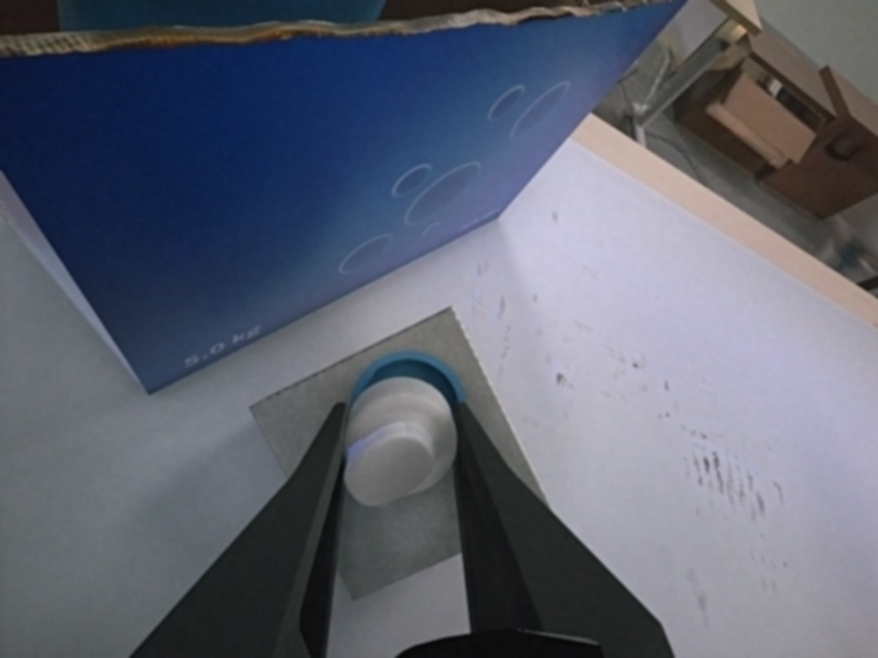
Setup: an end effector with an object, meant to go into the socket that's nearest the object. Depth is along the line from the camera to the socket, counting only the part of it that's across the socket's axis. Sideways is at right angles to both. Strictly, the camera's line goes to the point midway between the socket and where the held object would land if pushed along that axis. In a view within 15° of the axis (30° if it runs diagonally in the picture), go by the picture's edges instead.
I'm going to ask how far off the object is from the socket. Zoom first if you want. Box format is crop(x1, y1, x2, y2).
crop(320, 260, 530, 470)
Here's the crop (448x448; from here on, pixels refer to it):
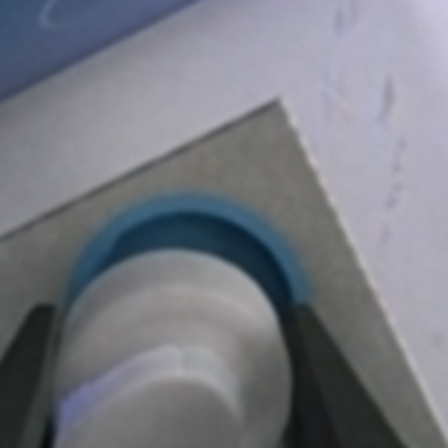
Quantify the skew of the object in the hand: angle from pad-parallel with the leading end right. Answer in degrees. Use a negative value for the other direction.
0
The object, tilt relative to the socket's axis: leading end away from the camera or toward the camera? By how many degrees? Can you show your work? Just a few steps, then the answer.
Leading end at [171, 353]
20 mm back along its center line: [174, 423]
If it were straight, that would be at [152, 403]
The difference has a component of 12.2 px away from the camera
At about 7.39 px/mm, that's 12.2 / 7.39 = 1.7 mm
Its tail end leans asin(1.7 / 20) = 5° that way, so its leading end points toward the camera
Answer: 5° toward
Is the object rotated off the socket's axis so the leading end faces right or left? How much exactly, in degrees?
11° left
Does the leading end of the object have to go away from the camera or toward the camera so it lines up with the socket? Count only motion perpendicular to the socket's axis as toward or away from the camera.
toward
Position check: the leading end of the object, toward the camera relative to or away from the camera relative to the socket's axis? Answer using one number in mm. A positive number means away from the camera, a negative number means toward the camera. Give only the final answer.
2.1
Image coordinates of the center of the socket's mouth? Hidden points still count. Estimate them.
[188, 317]
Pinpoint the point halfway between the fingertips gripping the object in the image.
[172, 330]
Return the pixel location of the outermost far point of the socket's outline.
[150, 414]
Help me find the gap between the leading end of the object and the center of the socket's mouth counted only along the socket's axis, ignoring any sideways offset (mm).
12.9
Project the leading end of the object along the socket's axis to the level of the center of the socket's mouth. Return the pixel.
[181, 328]
